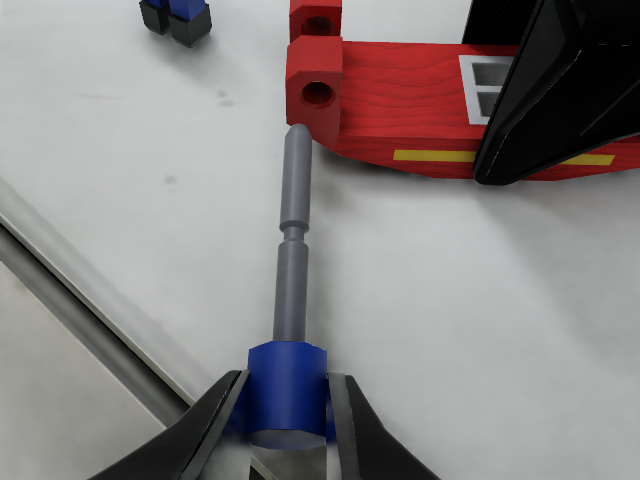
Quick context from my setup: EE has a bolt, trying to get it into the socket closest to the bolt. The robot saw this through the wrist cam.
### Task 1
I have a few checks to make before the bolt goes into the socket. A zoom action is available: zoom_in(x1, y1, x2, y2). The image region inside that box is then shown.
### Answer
zoom_in(170, 0, 430, 260)
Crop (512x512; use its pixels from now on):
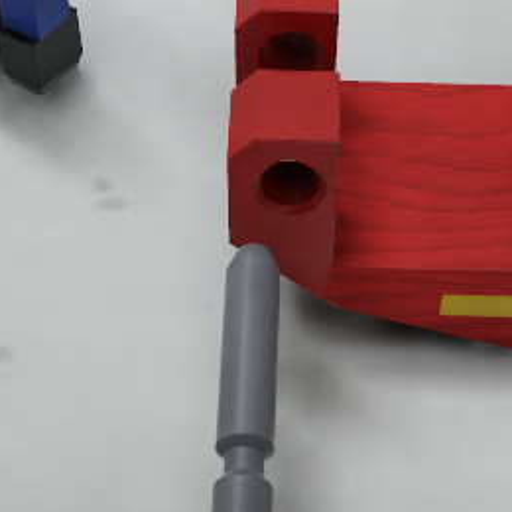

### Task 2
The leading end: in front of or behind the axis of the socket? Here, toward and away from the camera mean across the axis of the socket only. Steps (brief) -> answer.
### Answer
Leading end at (254, 253), socket at (291, 57)
Gap along the axis ≈ 34.7 mm
Pushed straight in, it lands at (259, 93)
Its miss has a component of 36.6 px away from the viewer
Scale that way ≈ 5.03 px/mm
Offset = 36.6 / 5.03 = 7.3 mm
Answer: Behind

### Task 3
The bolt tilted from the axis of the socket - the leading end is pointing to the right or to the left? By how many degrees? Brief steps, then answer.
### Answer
Leading end at (254, 253)
30 mm back along its center line: (246, 423)
If it were straight, that would be at (248, 419)
The difference has a component of 2.0 px to the left
At about 7.41 px/mm, that's 2.0 / 7.41 = 0.3 mm
Its tail end leans asin(0.3 / 30) = 1° that way, so its leading end points to the right
Answer: Right, 1°
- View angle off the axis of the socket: 39°
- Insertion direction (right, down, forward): [0.01, -0.84, 0.54]
